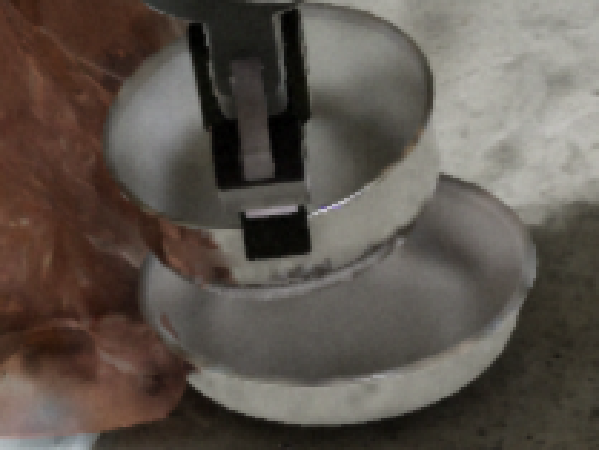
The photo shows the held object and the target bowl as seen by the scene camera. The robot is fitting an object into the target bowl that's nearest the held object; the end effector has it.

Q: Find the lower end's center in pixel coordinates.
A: (293, 208)
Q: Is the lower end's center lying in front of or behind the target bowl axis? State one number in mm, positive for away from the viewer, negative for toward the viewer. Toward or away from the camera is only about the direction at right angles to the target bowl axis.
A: 11.5
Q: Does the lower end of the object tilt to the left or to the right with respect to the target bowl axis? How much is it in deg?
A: Right, 7.0°
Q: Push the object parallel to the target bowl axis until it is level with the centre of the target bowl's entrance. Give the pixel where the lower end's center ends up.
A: (298, 254)
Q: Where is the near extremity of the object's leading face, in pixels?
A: (305, 298)
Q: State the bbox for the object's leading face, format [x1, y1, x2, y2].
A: [160, 116, 427, 302]
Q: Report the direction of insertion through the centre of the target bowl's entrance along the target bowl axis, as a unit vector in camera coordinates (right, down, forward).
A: [0.07, 0.81, 0.58]
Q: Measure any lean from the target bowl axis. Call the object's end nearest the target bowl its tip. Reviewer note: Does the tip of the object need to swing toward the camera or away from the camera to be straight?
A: The tip needs to swing 8.3° toward the camera.
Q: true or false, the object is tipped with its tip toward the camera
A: false
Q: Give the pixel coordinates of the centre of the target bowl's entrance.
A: (336, 269)
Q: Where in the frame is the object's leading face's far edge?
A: (282, 121)
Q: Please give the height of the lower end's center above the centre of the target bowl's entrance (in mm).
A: 18.4 mm
